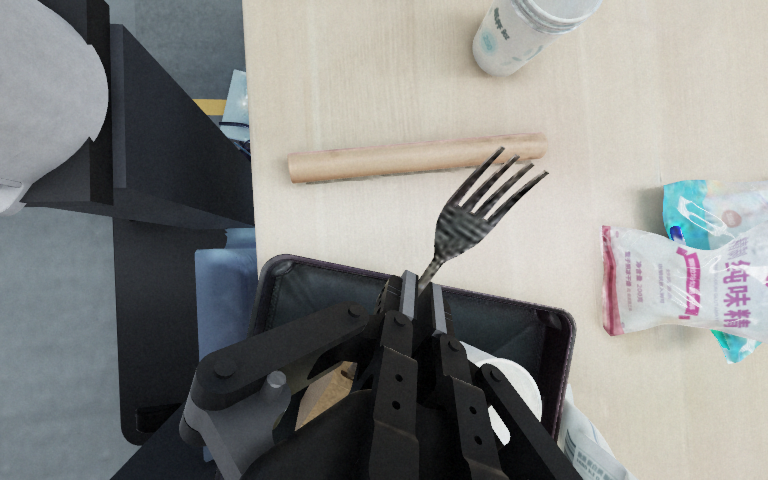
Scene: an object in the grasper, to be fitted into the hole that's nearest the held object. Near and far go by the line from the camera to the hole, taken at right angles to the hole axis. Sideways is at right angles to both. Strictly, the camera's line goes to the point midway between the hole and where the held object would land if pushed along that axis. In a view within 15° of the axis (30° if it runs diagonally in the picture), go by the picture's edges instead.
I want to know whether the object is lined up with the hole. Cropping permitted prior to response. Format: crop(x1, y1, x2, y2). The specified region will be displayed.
crop(290, 340, 390, 440)
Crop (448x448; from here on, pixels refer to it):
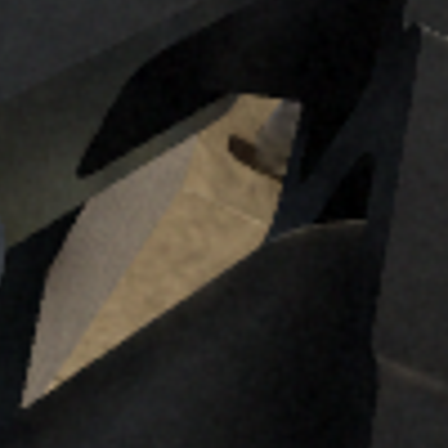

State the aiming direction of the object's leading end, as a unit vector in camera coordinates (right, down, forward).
[-0.43, 0.72, 0.55]

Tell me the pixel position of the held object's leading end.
(272, 168)

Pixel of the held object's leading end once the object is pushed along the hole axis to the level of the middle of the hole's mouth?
(266, 177)

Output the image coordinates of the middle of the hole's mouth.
(263, 162)

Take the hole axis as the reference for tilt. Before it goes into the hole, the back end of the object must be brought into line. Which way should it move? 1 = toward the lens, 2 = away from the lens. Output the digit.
2
